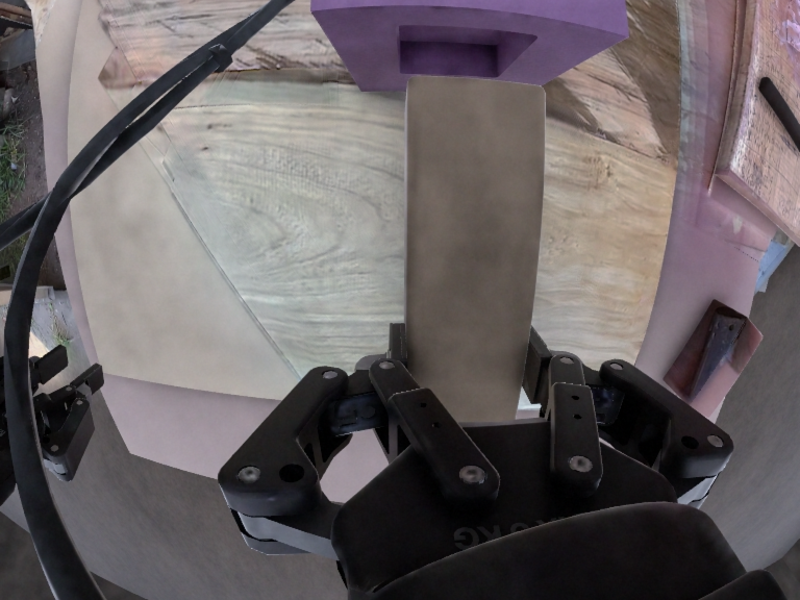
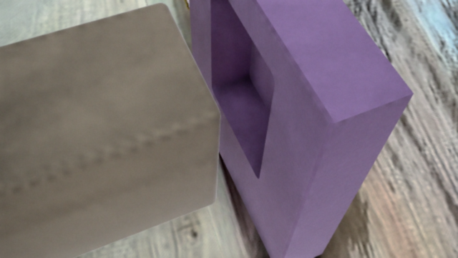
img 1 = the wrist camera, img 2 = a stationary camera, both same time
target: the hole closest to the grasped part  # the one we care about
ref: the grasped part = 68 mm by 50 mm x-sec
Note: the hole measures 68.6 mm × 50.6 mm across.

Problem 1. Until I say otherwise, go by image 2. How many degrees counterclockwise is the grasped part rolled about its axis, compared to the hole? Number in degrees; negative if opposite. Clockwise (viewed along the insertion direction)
-1
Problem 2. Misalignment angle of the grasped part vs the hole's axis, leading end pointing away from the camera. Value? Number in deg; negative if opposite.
0
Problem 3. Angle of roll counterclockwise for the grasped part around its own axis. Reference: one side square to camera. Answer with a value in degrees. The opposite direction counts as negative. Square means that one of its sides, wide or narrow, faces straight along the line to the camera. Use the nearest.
31
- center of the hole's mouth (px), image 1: (457, 55)
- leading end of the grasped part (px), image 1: (463, 96)
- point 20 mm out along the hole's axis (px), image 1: (457, 98)
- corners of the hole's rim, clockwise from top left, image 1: (395, 25), (540, 35), (497, 78), (399, 73)
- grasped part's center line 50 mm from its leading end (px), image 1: (462, 208)
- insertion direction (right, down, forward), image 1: [0.00, -0.94, -0.33]
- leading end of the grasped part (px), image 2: (194, 110)
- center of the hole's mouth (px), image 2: (236, 85)
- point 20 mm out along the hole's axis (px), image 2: (187, 102)
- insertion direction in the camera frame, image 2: [0.92, -0.33, 0.23]
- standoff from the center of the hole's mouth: 0.0182 m
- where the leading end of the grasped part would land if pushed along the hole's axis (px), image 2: (239, 95)
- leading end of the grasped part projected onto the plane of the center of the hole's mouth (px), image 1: (463, 57)
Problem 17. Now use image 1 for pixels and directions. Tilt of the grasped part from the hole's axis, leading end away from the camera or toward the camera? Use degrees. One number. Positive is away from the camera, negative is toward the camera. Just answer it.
1
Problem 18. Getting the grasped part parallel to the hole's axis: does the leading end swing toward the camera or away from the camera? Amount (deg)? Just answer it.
toward, 1°
